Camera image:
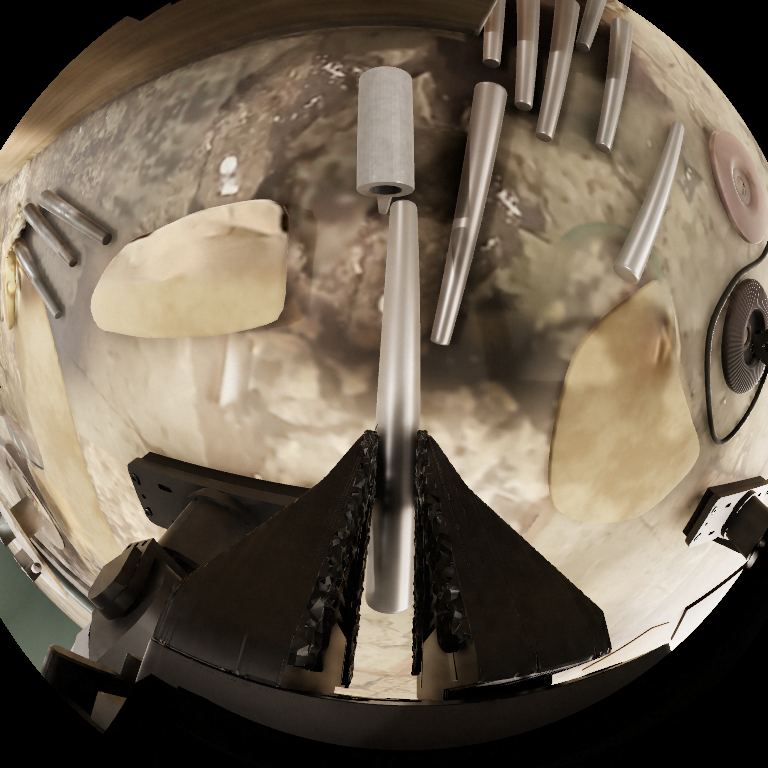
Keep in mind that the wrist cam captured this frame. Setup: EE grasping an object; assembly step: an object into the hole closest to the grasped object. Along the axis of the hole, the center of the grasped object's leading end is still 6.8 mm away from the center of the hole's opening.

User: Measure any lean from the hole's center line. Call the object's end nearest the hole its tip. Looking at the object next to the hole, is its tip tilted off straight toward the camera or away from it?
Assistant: Its tip is tilted off away from the camera.
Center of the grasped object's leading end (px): [403, 206]
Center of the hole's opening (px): [385, 190]
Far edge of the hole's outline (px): [386, 194]
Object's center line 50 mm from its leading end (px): [401, 328]
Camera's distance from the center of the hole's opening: 12.9 cm
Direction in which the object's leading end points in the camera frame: [0.04, -1.00, 0.05]
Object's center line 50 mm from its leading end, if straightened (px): [402, 330]
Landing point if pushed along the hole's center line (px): [403, 190]
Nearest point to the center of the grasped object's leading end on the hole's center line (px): [385, 206]
